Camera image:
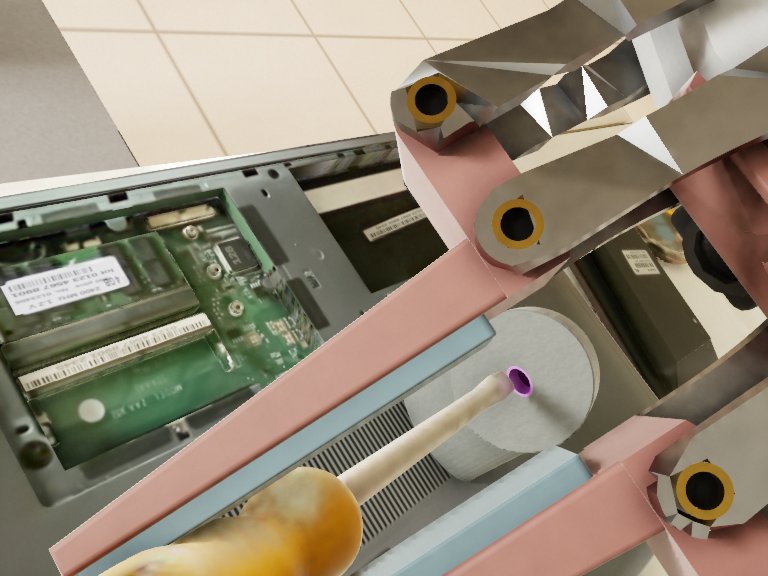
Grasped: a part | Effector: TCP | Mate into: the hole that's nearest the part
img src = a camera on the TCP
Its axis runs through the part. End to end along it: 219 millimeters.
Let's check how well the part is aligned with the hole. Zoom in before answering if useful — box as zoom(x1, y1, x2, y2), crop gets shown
zoom(440, 340, 540, 440)
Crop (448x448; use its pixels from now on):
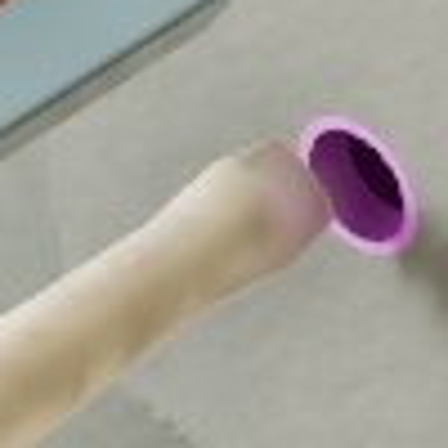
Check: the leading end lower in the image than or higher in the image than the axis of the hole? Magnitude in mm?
0.9 mm higher
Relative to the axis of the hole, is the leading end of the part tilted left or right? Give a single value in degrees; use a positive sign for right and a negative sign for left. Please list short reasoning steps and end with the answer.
Leading end at (303, 179)
50 mm back along its center line: (101, 331)
If it were straight, that would be at (139, 293)
The difference has a component of 38.3 px left
At about 16.41 px/mm, that's 38.3 / 16.41 = 2.3 mm
Its tail end leans asin(2.3 / 50) = 3° that way, so its leading end points right
Final answer: 3
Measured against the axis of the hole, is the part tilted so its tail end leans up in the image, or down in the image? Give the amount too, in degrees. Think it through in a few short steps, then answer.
Leading end at (303, 179)
50 mm back along its center line: (101, 331)
If it were straight, that would be at (139, 293)
The difference has a component of 40.6 px down in the image
At about 16.74 px/mm, that's 40.6 / 16.74 = 2.4 mm
Its tail end leans asin(2.4 / 50) = 3° that way, so its leading end points up in the image
Final answer: 3° down
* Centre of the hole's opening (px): (356, 185)
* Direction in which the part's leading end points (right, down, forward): [0.40, -0.06, 0.91]
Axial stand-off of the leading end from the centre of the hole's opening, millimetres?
Hard to tell from nearly end-on: probably 0 to 22 mm. A look from the side would help.
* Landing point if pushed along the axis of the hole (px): (313, 171)
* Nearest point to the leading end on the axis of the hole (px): (347, 193)
